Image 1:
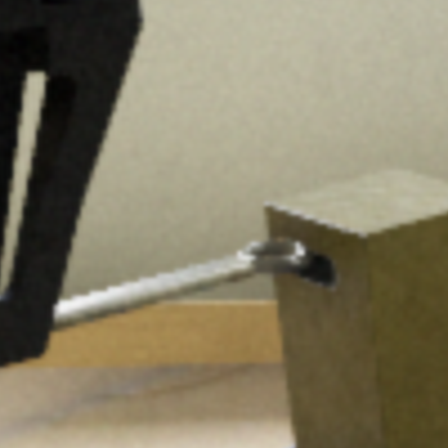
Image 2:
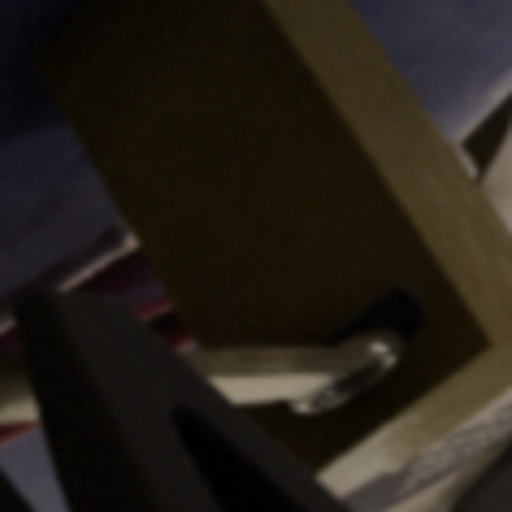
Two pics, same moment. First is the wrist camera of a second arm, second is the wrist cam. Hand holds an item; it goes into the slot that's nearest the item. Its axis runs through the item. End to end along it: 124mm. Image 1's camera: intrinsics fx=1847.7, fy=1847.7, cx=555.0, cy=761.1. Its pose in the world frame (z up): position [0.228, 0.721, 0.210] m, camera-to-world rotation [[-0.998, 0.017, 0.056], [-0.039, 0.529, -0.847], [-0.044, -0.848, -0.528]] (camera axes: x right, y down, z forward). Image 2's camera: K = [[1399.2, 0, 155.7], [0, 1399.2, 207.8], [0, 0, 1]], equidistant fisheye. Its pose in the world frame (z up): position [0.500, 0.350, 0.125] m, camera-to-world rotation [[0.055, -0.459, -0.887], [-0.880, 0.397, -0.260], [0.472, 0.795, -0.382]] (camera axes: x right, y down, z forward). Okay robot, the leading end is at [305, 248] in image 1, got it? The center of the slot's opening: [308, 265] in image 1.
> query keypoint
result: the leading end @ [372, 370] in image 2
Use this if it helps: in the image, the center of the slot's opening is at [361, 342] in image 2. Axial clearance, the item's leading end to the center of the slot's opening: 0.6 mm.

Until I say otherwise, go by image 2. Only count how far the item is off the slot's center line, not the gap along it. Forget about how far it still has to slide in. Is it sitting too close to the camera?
Yes

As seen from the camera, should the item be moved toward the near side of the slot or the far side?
far

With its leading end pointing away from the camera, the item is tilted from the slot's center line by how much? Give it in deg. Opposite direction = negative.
1.0

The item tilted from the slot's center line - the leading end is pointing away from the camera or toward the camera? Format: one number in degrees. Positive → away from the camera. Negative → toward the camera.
1.0
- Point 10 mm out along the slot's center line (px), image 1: [274, 275]
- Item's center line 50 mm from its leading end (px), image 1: [122, 298]
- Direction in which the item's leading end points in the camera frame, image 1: [0.76, -0.37, 0.53]
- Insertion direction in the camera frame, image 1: [0.75, -0.38, 0.55]
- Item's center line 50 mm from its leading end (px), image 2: [189, 381]
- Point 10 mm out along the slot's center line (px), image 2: [330, 344]
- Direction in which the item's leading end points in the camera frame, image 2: [0.56, 0.07, 0.83]
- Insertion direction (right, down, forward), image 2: [0.57, 0.06, 0.82]
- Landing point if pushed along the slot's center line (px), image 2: [374, 369]
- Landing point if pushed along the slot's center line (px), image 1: [308, 247]
